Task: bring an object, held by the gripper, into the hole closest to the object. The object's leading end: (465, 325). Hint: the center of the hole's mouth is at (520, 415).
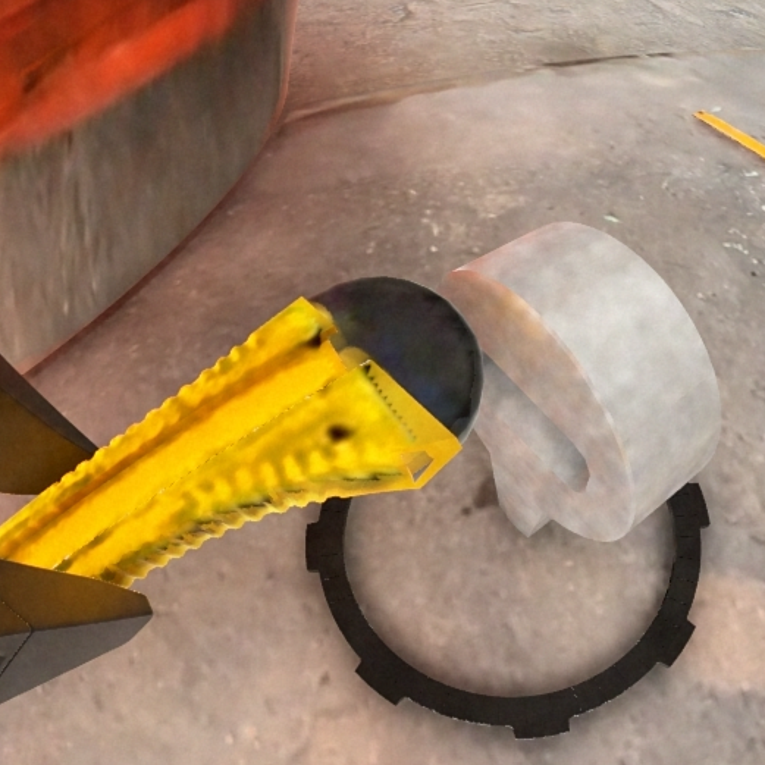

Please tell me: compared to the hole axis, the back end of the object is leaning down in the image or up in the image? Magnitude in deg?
up, 1 deg
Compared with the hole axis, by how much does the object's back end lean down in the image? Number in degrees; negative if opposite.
-1
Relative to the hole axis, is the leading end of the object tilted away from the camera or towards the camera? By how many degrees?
towards, 6 deg
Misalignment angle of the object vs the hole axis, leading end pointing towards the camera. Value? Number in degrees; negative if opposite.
6
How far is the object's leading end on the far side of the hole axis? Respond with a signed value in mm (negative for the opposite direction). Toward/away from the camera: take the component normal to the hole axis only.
-11
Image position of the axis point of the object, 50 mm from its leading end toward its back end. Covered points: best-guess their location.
(242, 457)
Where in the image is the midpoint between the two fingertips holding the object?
(108, 538)
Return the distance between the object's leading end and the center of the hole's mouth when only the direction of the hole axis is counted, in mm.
4 mm
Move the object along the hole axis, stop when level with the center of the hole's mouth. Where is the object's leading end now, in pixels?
(483, 315)
